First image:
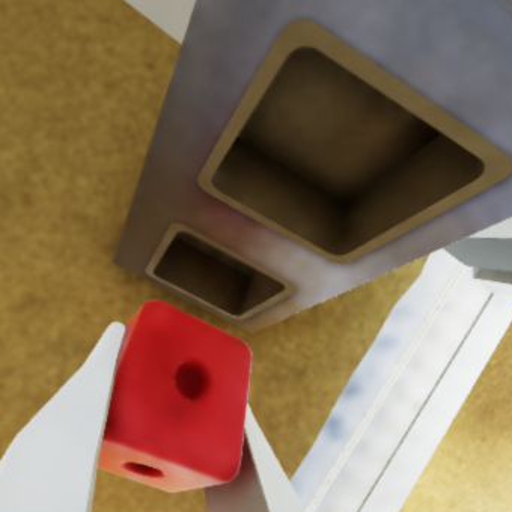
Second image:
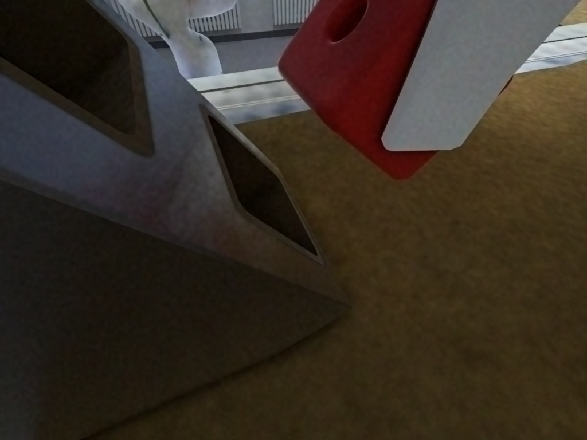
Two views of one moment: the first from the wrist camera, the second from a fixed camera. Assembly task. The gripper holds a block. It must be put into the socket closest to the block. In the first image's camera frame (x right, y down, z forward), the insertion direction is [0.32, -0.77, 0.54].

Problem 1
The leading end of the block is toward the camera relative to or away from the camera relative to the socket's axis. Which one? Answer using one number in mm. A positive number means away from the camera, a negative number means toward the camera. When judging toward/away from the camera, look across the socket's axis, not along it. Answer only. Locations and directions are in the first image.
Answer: -6.4
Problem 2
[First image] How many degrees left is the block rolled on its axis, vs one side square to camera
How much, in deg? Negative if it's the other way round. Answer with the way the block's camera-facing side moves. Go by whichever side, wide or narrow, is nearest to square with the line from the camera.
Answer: -19
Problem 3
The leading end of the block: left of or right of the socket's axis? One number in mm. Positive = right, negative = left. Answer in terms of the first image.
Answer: -2.7
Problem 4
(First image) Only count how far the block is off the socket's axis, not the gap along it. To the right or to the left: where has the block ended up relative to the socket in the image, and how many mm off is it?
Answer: To the left, 2.7 mm
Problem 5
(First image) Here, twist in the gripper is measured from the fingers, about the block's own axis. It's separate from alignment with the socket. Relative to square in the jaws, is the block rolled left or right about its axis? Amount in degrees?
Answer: 3 deg left
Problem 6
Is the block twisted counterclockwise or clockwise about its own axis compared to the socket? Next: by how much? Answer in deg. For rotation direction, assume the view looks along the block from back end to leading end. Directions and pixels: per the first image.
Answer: 5 deg clockwise
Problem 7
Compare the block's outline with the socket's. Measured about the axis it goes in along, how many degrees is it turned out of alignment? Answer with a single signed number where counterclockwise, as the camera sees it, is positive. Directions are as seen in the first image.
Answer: -5 degrees
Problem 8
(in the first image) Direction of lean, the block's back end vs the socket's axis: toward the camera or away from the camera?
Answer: toward
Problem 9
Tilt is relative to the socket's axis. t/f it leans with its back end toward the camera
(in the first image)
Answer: true
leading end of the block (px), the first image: (179, 340)
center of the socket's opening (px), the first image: (212, 279)
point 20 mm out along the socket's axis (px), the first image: (192, 331)
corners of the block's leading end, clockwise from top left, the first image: (152, 291), (255, 343), (200, 377), (112, 338)
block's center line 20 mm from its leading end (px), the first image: (160, 409)
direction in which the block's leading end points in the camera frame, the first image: [0.17, -0.68, 0.71]
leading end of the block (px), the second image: (336, 128)
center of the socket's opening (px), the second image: (265, 188)
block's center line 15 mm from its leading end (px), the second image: (379, 77)
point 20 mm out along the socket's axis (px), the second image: (319, 147)
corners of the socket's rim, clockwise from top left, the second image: (205, 110), (278, 177), (320, 258), (241, 208)
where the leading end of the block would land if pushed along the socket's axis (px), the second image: (258, 188)
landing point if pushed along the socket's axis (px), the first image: (209, 269)
